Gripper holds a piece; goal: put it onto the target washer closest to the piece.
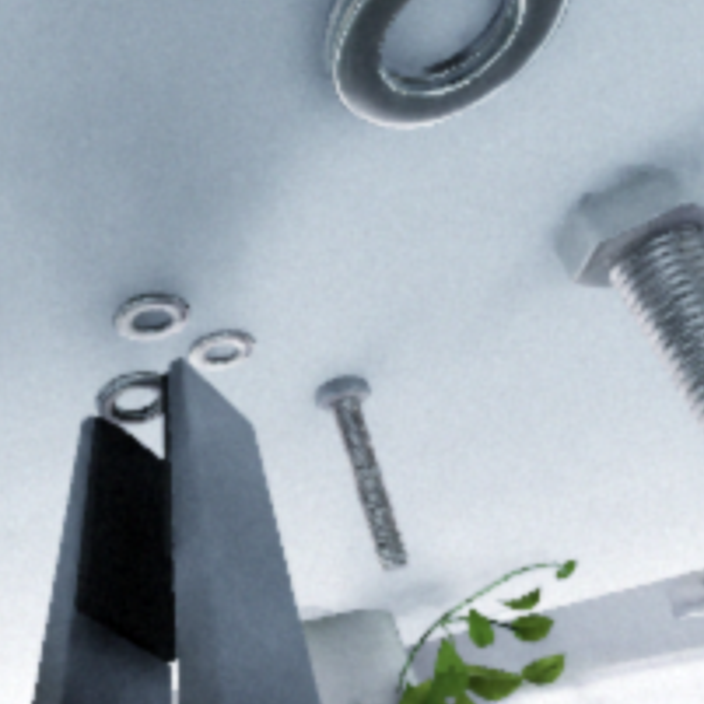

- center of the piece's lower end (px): (135, 396)
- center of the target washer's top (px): (152, 321)
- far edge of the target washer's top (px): (154, 340)
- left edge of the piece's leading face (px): (95, 403)
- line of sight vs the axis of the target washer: 58°
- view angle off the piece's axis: 54°
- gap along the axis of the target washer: 18.5 mm
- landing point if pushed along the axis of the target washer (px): (127, 332)
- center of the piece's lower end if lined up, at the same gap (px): (162, 385)
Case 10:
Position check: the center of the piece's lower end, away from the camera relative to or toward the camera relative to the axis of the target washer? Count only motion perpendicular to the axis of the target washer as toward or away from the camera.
away
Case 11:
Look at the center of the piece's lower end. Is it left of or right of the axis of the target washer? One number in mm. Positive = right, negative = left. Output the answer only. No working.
-6.8
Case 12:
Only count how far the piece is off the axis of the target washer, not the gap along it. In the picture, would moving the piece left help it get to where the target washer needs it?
No
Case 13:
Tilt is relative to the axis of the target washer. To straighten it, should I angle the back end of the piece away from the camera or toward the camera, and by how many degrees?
Away from the camera, 10 degrees
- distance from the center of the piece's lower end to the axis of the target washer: 7.8 mm
